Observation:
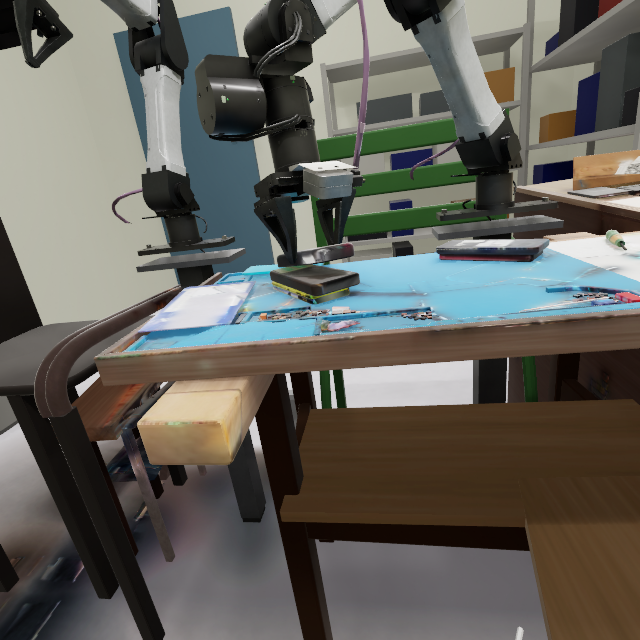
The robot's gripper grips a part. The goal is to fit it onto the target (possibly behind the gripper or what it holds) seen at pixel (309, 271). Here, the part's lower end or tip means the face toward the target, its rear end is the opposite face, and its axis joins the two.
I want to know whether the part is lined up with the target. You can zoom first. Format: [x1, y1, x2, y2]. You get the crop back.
[220, 200, 400, 380]
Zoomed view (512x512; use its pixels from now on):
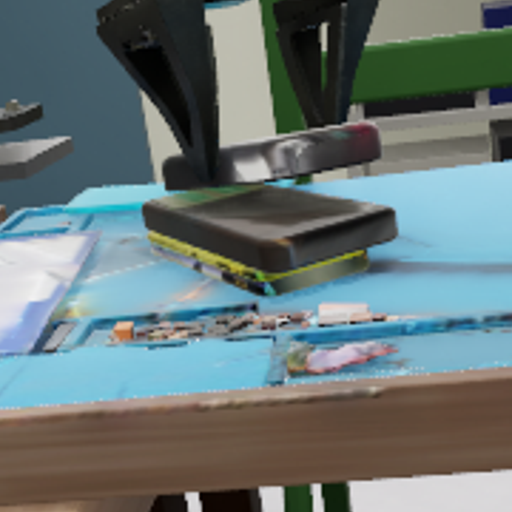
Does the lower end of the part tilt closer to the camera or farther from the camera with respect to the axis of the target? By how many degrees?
8° closer
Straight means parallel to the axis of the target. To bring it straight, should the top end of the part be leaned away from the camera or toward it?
Lean it 8 degrees toward the camera.
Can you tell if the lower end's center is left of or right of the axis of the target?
Right
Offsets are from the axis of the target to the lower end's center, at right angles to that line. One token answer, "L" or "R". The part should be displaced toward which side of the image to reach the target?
L
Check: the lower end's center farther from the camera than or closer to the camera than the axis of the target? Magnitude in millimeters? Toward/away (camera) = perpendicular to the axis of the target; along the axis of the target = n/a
Hard to tell from this view: probably between 16.0 mm closer and 9.0 mm farther. A closer look or another angle would help.
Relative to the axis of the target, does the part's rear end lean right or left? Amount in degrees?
3° left
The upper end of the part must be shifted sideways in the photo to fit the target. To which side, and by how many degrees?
Right, 3°
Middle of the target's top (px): (255, 203)
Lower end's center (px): (266, 176)
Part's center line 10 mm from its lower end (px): (262, 154)
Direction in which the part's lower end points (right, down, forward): [0.18, 0.96, 0.19]
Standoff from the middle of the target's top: 10.7 mm
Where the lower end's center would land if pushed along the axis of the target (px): (270, 199)
